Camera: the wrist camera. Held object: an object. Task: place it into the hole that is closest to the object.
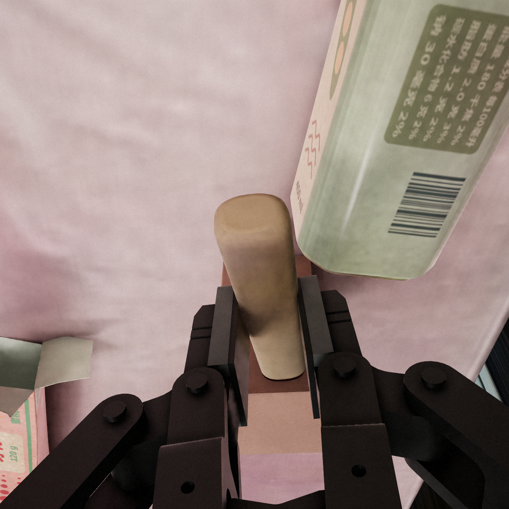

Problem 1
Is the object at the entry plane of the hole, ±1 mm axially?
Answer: no
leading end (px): [283, 363]
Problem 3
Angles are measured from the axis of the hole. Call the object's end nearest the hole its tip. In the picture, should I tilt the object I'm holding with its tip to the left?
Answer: Yes
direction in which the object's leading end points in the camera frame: [0.12, 0.51, 0.85]
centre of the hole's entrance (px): [283, 367]
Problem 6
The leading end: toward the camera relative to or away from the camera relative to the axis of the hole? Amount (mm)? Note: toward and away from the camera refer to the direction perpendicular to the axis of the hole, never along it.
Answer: toward, 11 mm
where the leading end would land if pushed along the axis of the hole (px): [285, 388]
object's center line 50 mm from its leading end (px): [271, 310]
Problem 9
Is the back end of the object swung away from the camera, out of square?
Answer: No
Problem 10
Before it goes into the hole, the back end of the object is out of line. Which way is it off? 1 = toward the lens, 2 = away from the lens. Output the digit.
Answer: 1
